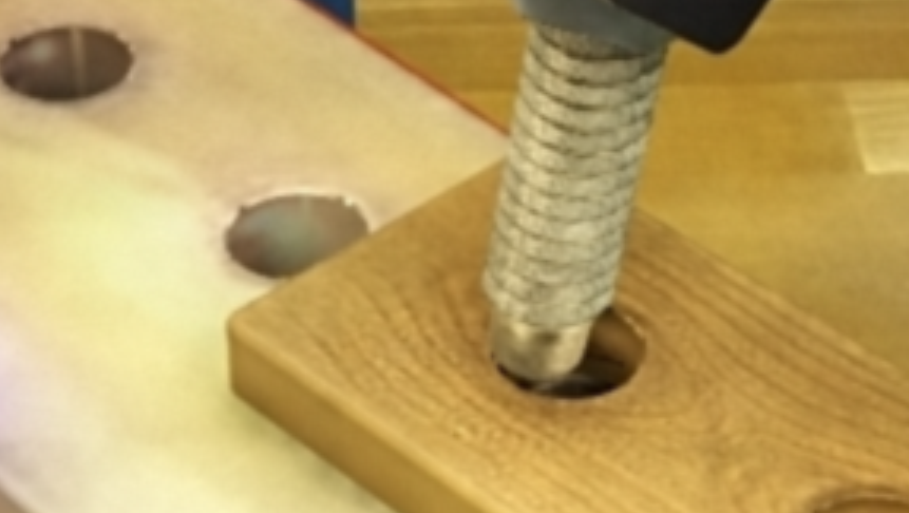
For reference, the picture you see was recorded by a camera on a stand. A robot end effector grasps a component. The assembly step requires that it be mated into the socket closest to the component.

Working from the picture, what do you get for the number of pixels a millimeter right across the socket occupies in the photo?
11.1
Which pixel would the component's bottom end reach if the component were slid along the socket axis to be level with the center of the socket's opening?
(534, 379)
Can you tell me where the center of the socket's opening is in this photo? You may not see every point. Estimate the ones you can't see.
(568, 347)
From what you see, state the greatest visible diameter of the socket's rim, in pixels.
152
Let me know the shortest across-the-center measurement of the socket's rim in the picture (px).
96
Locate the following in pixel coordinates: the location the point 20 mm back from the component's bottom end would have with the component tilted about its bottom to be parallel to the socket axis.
(537, 167)
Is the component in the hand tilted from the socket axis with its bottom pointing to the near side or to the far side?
Far side
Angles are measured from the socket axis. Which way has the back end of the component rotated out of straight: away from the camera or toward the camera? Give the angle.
Toward the camera, 4°
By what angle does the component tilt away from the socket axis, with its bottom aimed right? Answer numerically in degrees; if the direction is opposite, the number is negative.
-8
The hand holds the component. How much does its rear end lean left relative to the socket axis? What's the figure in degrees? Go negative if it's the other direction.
-8
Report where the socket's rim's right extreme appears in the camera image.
(644, 349)
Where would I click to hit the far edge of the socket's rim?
(569, 299)
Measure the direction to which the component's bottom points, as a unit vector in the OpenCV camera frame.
[-0.14, 0.74, 0.66]
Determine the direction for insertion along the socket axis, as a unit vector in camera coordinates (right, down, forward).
[-0.01, 0.79, 0.61]
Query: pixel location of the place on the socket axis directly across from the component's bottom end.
(569, 319)
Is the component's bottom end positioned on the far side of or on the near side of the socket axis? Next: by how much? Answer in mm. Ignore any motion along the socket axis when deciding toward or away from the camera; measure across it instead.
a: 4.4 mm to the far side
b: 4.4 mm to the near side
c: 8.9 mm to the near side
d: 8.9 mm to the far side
b
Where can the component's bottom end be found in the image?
(534, 350)
